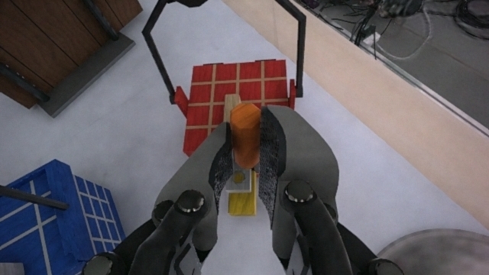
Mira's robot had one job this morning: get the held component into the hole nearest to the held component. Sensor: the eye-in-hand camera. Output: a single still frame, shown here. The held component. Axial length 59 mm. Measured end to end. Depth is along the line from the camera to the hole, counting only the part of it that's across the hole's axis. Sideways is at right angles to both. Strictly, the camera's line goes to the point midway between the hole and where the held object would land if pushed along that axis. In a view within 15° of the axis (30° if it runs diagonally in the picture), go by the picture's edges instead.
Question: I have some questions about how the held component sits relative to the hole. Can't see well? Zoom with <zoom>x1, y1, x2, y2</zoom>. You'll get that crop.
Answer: <zoom>180, 120, 280, 220</zoom>
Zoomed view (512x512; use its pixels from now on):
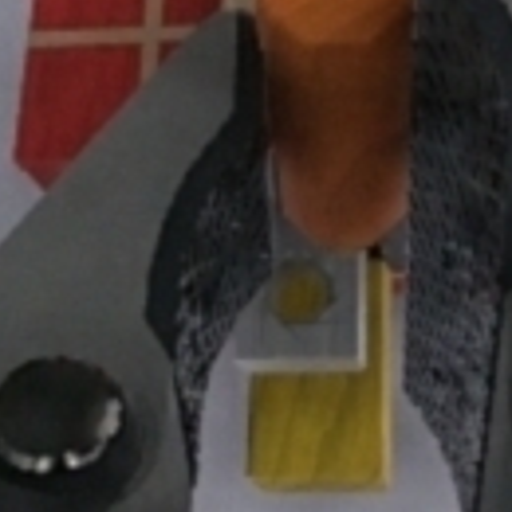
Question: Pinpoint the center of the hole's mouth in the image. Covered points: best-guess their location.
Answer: (297, 290)
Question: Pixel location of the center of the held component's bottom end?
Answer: (346, 244)
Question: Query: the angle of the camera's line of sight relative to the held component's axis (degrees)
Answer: 22°
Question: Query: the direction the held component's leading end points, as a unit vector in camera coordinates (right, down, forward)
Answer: [0.02, 0.47, 0.88]
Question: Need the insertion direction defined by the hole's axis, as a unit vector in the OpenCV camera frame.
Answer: [0.13, 0.42, 0.90]
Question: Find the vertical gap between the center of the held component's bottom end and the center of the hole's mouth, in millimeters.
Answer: 17 mm
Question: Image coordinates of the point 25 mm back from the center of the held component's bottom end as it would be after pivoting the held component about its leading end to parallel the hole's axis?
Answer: (317, 166)
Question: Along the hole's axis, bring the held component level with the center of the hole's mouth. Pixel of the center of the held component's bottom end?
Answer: (362, 285)
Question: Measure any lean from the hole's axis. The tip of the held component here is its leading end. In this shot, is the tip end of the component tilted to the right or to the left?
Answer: It's tilted to the left.
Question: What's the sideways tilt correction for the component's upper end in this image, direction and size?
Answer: Left, 7°
